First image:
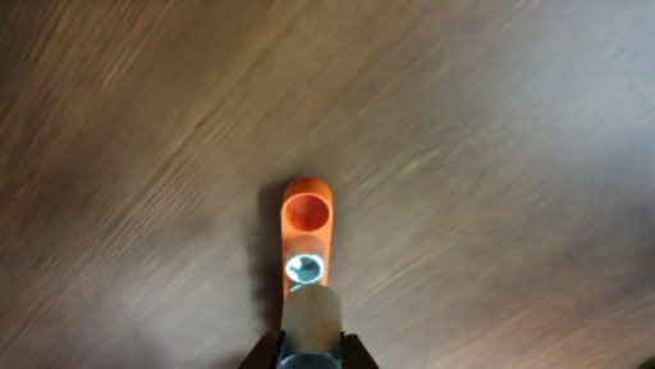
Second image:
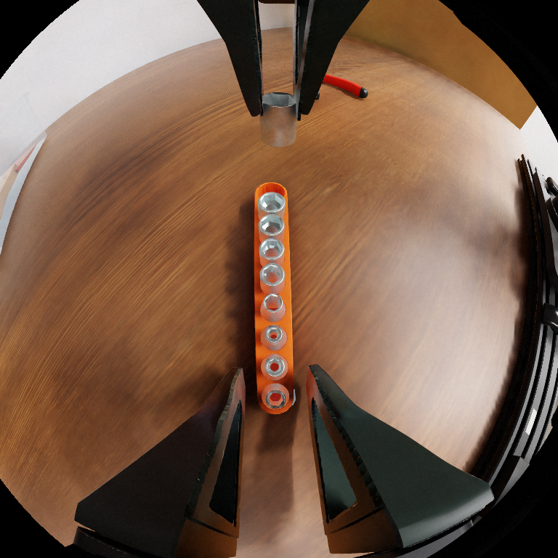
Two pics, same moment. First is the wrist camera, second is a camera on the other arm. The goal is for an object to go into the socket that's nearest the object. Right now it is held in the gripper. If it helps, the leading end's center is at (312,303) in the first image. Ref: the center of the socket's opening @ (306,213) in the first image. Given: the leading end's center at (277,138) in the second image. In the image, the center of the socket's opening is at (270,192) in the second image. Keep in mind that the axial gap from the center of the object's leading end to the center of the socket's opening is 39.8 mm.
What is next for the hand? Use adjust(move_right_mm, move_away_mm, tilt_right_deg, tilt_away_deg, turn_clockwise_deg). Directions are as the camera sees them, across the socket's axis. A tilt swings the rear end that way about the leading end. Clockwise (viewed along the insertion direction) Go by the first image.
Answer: adjust(-3.1, -2.3, 0, 0, 0)
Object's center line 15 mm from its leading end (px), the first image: (311,351)
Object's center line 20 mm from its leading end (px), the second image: (279,99)
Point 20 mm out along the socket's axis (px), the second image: (270,166)
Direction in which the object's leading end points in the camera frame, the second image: [-0.03, 0.37, 0.93]
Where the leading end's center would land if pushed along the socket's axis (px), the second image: (276,195)
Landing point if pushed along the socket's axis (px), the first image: (315,219)
